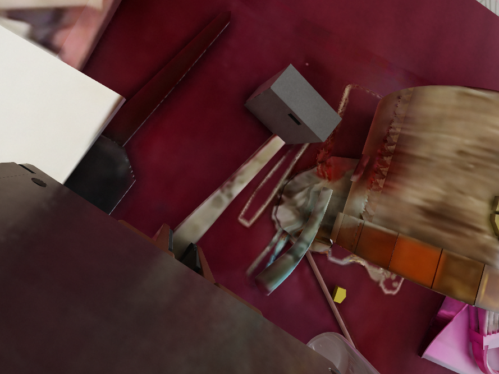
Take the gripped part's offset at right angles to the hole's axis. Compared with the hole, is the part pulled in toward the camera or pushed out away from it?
Pulled in
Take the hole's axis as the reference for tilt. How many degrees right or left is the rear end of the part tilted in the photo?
4° left.
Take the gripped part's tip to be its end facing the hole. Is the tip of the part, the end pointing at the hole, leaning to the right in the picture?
Yes
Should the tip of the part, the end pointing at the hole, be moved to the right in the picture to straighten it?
No
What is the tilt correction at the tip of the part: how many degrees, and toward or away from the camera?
15° away from the camera
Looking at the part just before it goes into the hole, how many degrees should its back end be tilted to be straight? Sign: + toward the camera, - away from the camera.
+15°
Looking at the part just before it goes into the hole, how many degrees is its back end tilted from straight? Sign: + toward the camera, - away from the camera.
-15°
